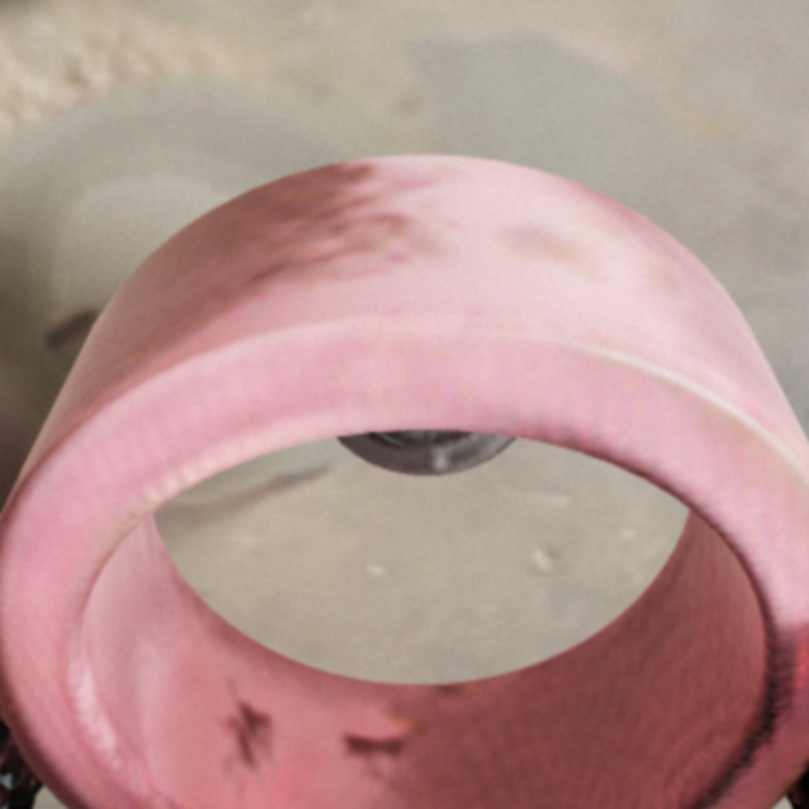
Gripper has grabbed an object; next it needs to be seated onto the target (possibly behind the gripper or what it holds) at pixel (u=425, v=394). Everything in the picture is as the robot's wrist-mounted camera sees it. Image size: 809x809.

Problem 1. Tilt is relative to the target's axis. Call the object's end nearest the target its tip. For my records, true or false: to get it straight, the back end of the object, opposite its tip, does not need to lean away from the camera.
False

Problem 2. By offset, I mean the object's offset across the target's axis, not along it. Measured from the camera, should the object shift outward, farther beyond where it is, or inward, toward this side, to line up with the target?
Outward

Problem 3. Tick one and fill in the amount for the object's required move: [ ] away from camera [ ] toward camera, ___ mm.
Away from camera, 10.4 mm

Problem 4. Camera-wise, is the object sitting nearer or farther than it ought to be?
nearer
